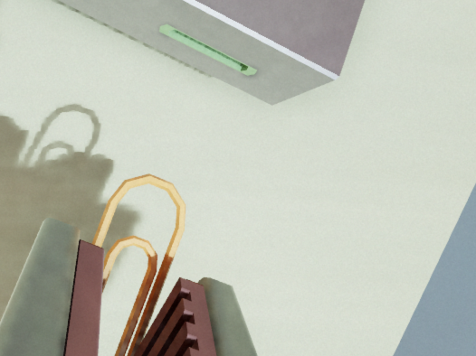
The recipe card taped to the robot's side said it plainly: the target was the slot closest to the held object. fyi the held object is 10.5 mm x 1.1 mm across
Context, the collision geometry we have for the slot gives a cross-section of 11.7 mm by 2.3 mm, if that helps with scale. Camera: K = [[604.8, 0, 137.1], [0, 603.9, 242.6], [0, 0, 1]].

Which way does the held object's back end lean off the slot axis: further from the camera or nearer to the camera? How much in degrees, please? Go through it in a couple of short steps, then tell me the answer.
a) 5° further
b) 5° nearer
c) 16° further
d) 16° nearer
If it were straight, the held object would be seen about 78° from end-on
It's seen about 83° from end-on
Its back end leans 83 - 78 = 5° further from the camera, so its leading end points nearer to the camera
So: a

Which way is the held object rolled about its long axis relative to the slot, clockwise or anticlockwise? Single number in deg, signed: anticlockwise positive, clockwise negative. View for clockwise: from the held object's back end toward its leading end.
4

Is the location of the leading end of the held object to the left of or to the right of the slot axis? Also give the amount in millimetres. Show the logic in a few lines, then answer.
Leading end at (160, 178), slot at (208, 50)
Gap along the axis ≈ 18.3 mm
Pushed straight in, it lands at (208, 45)
Its miss has a component of 2.0 px to the left
Scale that way ≈ 7.76 px/mm
Offset = 2.0 / 7.76 = 0.3 mm
So: left, 0.3 mm

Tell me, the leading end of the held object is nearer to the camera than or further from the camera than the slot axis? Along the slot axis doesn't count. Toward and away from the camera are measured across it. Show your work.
Leading end at (160, 178), slot at (208, 50)
Gap along the axis ≈ 18.3 mm
Pushed straight in, it lands at (208, 45)
Its miss has a component of 5.5 px nearer to the camera
Scale that way ≈ 3.35 px/mm
Offset = 5.5 / 3.35 = 1.6 mm
So: nearer

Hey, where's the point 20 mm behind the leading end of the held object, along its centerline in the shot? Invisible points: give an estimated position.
(104, 328)

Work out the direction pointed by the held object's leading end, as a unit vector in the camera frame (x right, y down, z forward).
[0.35, -0.94, 0.01]

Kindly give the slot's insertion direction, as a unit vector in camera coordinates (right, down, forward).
[0.33, -0.94, 0.09]

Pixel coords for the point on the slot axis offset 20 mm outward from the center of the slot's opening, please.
(157, 193)

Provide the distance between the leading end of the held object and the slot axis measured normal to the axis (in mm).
1.6 mm
